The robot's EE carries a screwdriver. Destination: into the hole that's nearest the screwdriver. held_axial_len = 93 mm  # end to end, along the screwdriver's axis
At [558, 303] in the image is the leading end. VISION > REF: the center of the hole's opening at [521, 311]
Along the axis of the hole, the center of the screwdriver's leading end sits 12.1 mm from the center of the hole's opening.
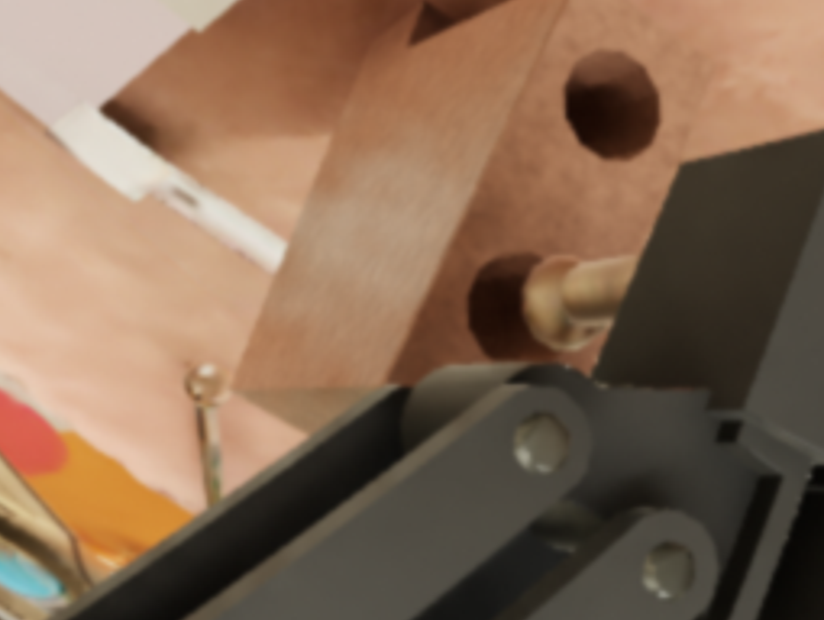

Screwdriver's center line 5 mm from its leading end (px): [589, 300]
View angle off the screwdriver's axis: 30 degrees
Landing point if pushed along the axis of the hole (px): [491, 312]
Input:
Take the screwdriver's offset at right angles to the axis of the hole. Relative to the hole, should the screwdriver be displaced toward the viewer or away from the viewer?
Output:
Away from the viewer
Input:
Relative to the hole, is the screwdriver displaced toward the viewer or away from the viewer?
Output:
Toward the viewer
